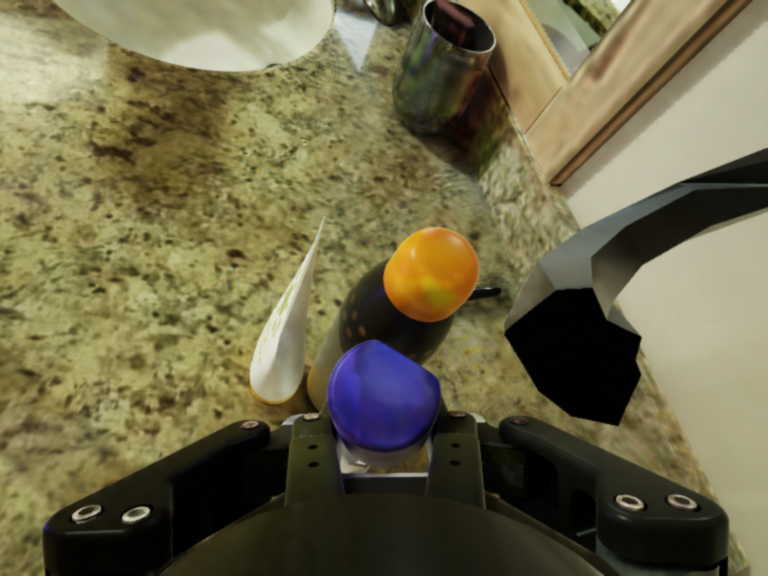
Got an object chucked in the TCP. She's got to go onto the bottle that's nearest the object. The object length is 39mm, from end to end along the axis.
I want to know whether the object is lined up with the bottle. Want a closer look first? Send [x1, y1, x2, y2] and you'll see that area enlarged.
[290, 320, 500, 530]
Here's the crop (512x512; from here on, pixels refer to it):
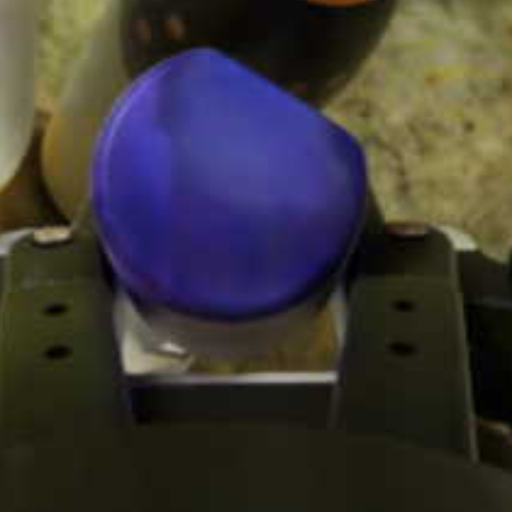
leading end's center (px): [229, 236]
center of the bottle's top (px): [171, 290]
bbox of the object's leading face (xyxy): [115, 125, 344, 359]
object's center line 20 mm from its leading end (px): [229, 206]
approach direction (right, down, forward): [-0.31, 0.45, 0.84]
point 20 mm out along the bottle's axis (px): [203, 273]
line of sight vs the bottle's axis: 17°
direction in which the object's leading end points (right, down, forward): [0.00, 0.48, 0.88]
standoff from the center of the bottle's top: 34 mm
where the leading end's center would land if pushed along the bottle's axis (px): [170, 269]
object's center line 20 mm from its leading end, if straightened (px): [275, 209]
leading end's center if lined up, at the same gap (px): [230, 260]

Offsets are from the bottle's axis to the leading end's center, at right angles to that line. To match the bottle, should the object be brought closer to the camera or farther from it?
Closer

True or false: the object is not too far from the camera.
False

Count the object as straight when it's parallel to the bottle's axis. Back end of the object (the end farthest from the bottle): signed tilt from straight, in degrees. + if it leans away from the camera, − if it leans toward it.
-16°

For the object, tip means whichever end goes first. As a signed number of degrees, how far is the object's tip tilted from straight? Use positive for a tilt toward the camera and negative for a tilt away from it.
-16°
